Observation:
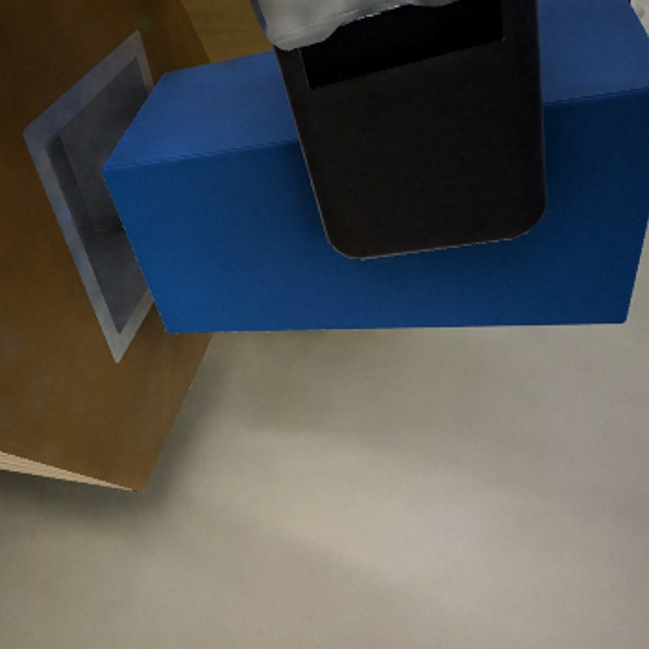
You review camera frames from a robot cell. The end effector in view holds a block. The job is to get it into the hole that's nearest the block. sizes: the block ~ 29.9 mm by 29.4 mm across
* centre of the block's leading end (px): (164, 203)
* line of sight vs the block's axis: 66.8°

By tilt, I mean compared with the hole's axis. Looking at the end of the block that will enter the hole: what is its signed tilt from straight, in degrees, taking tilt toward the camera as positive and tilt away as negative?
1.9°

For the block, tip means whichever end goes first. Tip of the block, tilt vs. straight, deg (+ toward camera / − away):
1.9°
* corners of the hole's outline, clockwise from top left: (43, 145), (136, 56), (184, 227), (118, 336)

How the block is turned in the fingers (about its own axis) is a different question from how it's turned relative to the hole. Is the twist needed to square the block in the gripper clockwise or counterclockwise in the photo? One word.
clockwise

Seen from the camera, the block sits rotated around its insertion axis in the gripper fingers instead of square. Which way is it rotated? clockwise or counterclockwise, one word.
counterclockwise

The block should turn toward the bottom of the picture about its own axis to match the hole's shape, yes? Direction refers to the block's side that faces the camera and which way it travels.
no

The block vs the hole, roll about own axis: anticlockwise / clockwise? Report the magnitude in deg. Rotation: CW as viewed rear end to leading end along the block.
3.8° anticlockwise
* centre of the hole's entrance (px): (127, 194)
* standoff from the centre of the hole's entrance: 4.4 mm

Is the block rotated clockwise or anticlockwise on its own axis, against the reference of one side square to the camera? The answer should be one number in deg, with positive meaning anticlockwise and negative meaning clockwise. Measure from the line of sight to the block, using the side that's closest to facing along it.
+31.3
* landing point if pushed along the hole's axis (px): (139, 204)

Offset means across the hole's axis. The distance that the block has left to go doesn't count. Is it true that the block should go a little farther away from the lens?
No

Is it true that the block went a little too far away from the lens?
Yes
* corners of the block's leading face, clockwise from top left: (162, 72), (209, 226), (166, 335), (98, 170)

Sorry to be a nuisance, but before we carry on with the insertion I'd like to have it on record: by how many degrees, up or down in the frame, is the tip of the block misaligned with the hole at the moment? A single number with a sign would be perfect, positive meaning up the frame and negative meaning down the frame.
-2.7°

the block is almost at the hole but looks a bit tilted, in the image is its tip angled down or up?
its tip is angled down.
